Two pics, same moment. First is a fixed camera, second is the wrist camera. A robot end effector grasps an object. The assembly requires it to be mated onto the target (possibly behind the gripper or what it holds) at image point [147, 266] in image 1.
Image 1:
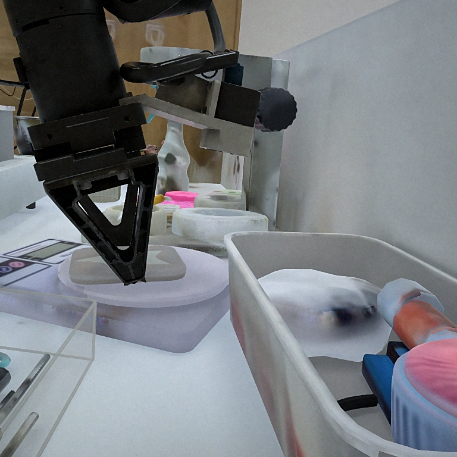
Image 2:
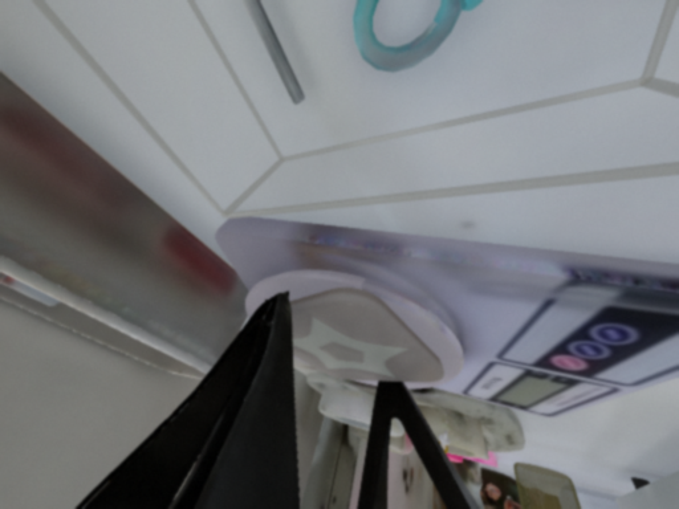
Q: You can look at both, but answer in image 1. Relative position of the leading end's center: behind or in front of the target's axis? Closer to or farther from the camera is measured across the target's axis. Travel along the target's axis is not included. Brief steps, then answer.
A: Image 1: leading end at (127, 267), target at (147, 266)
Image 2: leading end at (345, 340), target at (342, 347)
Let g be the gap along the axis, d the offset away from image 1's camera, and s the offset to the right in image 1
s ≈ -14.7 mm
In image 1 it looks -1.2 mm out along the axis: 0.95 g + 0.3 d + 0.01 s = -1.2
In image 2 it looks 0.3 mm across the axis (right is positive): 0.63 d - 0.78 s = 0.3
Solving: g = 4.5 mm, d = -17.7 mm
Answer: in front

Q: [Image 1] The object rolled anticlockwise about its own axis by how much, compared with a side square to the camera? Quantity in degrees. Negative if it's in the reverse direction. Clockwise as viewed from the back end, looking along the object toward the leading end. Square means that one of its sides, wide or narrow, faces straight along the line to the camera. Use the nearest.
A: +3

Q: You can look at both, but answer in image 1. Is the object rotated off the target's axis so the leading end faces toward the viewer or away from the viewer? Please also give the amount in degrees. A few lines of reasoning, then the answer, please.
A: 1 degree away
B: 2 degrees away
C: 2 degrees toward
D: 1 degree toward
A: If it were straight, the object would be seen about 73° from end-on
It's seen about 75° from end-on
Its back end leans 75 - 73 = 2° away from the viewer, so its leading end points toward the viewer
Answer: C
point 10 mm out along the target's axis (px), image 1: (148, 252)
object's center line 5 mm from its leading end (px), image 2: (343, 349)
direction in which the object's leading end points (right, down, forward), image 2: [0.22, -0.71, 0.67]
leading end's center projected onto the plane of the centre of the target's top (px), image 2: (347, 332)
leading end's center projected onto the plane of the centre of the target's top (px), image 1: (127, 273)
